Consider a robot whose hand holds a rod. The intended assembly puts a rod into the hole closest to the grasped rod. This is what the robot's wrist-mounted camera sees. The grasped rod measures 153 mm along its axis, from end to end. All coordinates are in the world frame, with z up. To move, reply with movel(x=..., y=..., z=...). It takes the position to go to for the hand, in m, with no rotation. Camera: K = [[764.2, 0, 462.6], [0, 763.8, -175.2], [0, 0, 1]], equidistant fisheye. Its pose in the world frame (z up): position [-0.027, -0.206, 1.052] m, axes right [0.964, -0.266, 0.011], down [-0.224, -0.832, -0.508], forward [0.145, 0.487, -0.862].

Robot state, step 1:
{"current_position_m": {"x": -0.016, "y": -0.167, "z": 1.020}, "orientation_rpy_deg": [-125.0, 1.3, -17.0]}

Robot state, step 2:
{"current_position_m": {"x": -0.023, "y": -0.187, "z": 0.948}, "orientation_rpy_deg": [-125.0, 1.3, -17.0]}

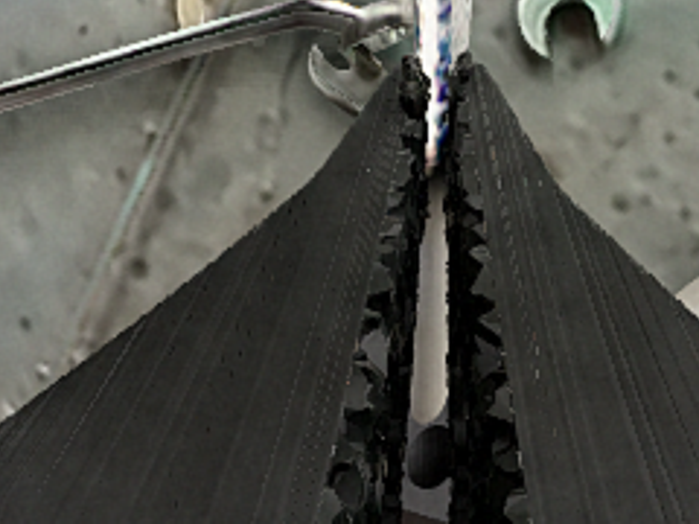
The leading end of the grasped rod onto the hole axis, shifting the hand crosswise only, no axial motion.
movel(x=-0.023, y=-0.190, z=0.950)

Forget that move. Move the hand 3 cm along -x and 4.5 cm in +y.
movel(x=-0.053, y=-0.142, z=0.948)

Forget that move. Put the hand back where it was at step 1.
movel(x=-0.016, y=-0.167, z=1.020)
